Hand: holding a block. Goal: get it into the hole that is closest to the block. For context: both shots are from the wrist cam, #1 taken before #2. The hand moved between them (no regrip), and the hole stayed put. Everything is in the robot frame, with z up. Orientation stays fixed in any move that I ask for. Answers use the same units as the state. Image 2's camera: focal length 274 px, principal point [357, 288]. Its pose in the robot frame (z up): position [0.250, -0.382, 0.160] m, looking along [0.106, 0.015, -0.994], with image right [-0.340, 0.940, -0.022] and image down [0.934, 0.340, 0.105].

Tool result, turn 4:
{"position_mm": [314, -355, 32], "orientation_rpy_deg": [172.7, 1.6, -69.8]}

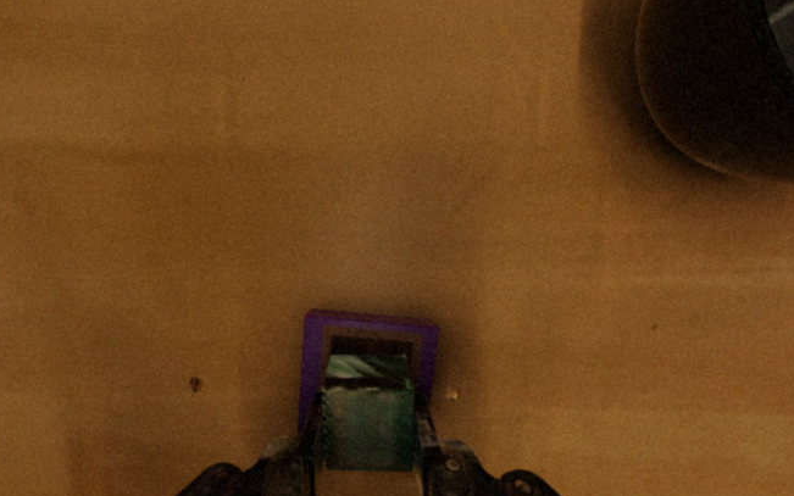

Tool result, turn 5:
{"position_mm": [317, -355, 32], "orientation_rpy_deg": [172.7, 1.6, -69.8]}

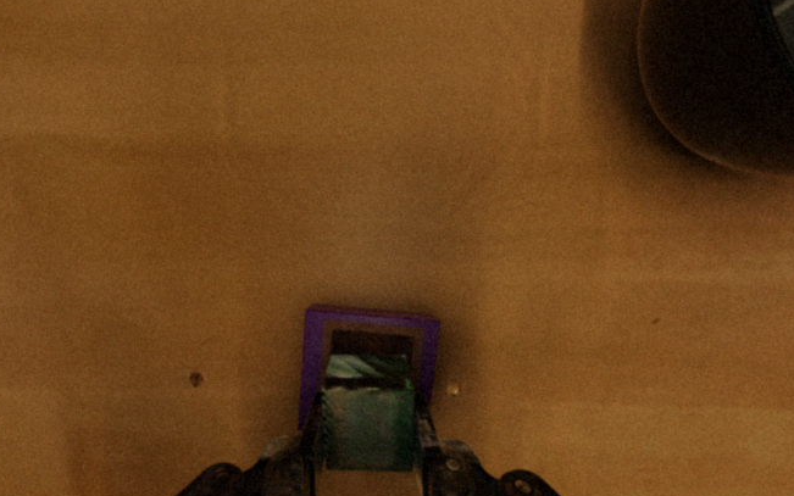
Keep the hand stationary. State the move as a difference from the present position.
[0, 0, 0]
